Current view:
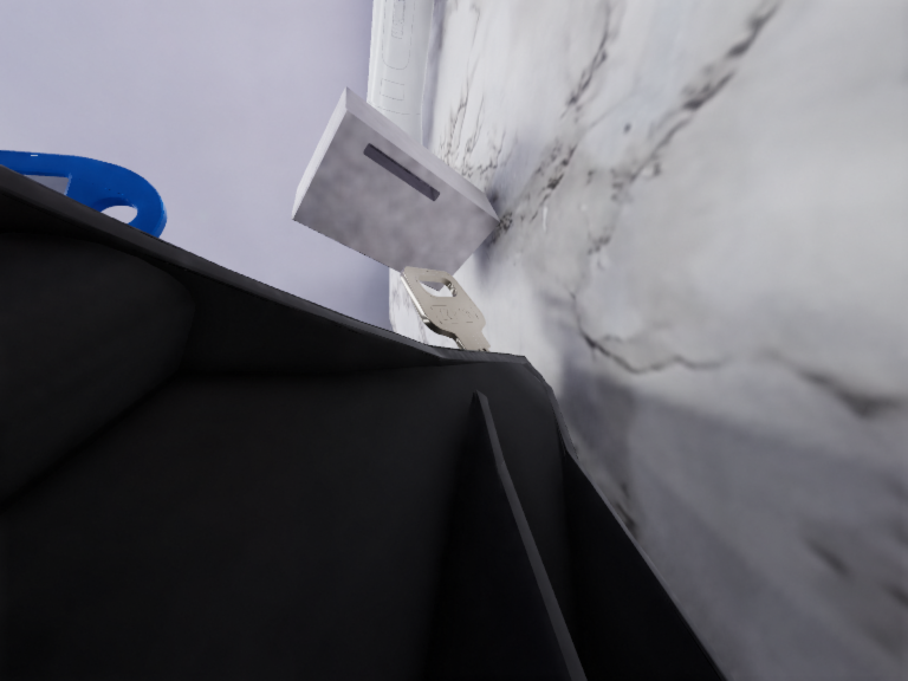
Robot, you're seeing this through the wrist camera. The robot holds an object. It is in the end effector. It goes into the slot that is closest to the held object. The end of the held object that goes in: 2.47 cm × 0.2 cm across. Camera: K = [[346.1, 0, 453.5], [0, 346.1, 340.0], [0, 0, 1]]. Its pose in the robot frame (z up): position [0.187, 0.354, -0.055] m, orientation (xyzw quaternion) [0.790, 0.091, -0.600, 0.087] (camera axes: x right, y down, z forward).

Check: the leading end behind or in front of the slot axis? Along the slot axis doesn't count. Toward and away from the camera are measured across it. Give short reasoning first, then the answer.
Leading end at (425, 270), slot at (404, 174)
Gap along the axis ≈ 33.4 mm
Pushed straight in, it lands at (410, 210)
Its miss has a component of 36.9 px away from the viewer
Scale that way ≈ 3.09 px/mm
Offset = 36.9 / 3.09 = 11.9 mm
=> behind
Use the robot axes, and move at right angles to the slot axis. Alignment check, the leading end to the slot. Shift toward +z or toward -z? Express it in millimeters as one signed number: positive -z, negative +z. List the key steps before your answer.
Move to the right ≈ 0.8 mm, along [0.17, 0.26, -0.95]
Move away from the viewer ≈ -12.0 mm, along [-0.51, -0.80, -0.31]
z: 0.8 × -0.95 + -12.0 × -0.31 = 3.0 mm
=> -3.0
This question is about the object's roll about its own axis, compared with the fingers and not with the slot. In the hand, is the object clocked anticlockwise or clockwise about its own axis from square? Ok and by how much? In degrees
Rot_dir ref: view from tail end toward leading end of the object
clockwise, 1°
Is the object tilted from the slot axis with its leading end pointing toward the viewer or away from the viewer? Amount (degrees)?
toward, 24°
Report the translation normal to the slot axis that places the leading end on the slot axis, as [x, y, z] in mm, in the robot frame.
[6.3, 9.8, 3.0]
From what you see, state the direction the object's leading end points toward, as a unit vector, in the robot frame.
[-0.58, 0.70, 0.41]
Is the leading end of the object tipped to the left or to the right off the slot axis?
left
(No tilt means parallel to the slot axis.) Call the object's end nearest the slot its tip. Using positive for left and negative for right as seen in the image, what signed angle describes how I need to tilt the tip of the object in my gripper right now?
-18°
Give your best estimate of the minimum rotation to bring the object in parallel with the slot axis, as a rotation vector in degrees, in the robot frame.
[-13, -21, 16]
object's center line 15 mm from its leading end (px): (454, 314)
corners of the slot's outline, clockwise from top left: (368, 142), (440, 193), (434, 201), (362, 153)
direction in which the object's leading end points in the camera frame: [-0.52, -0.81, 0.26]
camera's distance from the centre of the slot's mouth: 11.9 cm
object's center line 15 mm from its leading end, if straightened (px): (434, 308)
